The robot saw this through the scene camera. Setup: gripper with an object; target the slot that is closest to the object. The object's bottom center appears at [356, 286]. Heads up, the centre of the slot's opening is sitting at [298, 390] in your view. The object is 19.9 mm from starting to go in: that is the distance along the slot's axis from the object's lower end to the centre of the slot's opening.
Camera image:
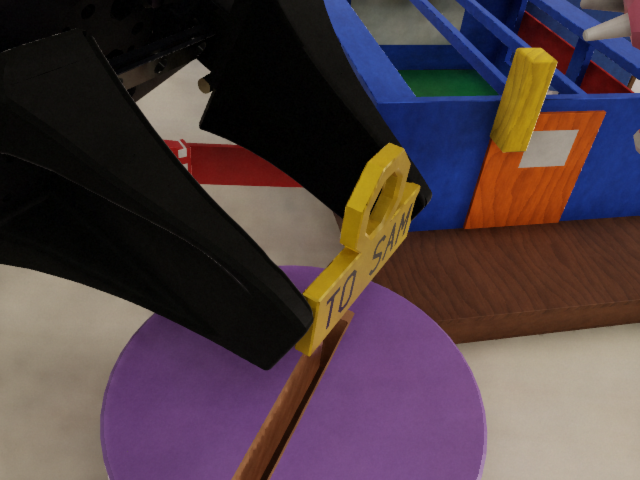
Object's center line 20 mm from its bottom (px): [371, 221]
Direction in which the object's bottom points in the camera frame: [-0.12, 0.76, 0.64]
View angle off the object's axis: 46°
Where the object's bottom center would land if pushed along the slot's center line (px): [347, 341]
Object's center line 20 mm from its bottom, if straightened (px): [368, 220]
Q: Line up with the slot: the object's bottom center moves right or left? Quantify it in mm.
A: 10.2 mm left
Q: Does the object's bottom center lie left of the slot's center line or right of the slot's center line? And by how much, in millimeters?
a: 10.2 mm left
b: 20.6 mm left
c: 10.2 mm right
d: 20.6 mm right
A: c
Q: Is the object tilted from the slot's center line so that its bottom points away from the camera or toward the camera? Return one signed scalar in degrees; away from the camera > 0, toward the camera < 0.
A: 0
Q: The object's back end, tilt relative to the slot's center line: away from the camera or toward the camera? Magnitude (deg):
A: 0°
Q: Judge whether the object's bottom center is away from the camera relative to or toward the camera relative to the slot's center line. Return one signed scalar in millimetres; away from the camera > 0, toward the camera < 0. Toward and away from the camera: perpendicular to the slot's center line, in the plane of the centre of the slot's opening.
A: +17.4
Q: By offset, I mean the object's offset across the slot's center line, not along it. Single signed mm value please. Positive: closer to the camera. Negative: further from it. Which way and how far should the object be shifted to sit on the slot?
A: 17.4
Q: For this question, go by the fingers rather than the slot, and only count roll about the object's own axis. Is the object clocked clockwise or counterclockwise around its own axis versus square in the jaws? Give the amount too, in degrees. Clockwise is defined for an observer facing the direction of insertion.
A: 0°
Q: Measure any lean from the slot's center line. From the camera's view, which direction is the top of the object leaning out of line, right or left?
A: Right
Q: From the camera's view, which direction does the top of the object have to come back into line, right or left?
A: Left
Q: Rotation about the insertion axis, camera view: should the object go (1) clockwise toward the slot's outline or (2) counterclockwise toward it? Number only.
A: 2
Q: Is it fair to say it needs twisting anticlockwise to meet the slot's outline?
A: Yes
